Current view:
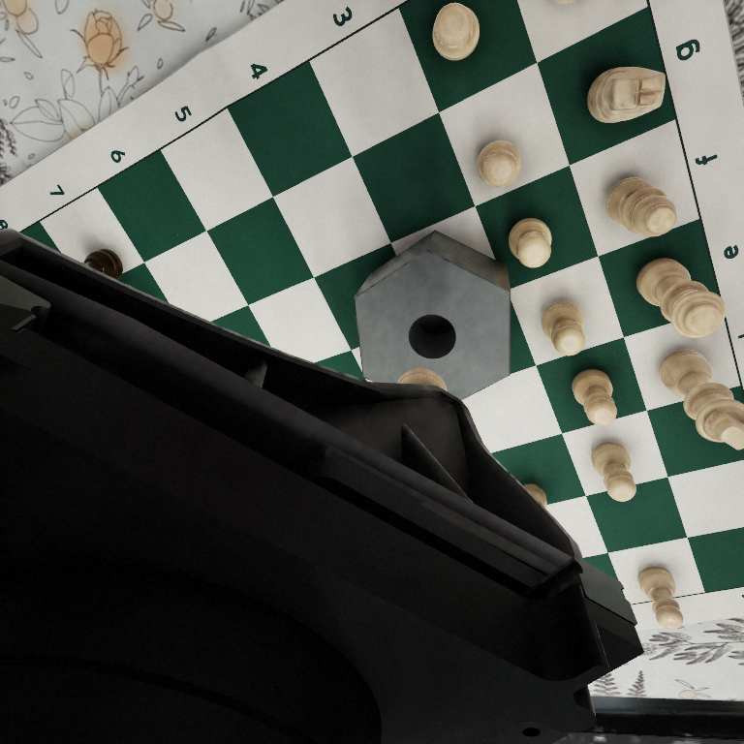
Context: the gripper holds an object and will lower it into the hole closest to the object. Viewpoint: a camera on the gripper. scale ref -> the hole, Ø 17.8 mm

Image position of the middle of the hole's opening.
(432, 337)
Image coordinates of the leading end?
(421, 390)
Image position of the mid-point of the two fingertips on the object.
(402, 406)
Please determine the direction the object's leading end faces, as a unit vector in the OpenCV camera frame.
[0.19, -0.44, 0.88]
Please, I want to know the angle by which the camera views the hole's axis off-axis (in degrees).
22 degrees
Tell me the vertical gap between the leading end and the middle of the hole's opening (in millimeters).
29.7 mm
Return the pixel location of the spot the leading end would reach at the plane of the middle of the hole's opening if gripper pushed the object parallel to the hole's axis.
(429, 355)
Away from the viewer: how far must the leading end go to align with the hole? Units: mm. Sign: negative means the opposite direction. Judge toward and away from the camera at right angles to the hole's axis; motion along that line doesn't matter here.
-7.6
